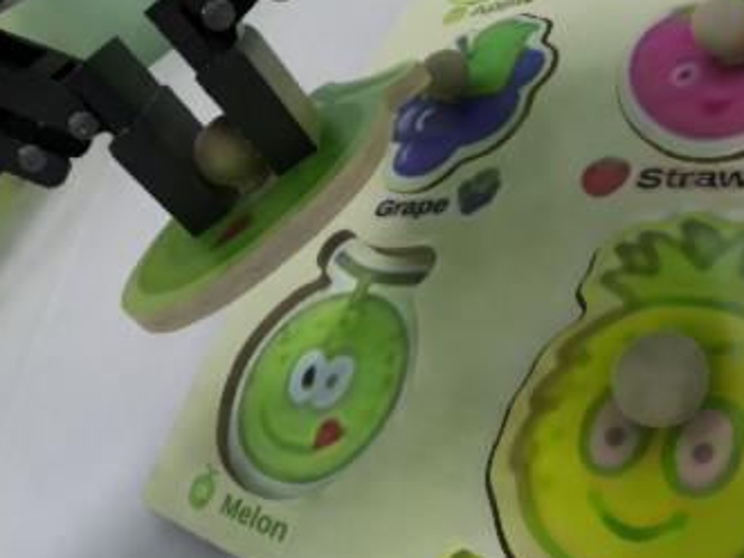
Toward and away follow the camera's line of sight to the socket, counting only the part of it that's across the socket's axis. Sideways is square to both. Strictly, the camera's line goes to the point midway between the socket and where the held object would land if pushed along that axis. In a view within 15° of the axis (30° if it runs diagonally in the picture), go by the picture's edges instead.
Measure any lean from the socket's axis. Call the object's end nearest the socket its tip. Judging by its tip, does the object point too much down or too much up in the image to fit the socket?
down
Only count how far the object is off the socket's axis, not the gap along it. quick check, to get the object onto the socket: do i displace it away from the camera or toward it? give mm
away from the camera, 11 mm
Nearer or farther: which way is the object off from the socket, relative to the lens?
Nearer
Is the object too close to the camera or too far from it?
Too close
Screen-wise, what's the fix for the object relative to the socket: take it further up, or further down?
Take it further down on the screen.
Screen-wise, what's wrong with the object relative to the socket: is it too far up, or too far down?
It's too far up on the screen.
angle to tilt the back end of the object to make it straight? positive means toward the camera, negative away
+9°
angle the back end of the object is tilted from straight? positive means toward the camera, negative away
-9°
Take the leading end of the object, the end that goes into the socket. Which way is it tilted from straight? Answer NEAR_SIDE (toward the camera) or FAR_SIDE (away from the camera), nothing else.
NEAR_SIDE
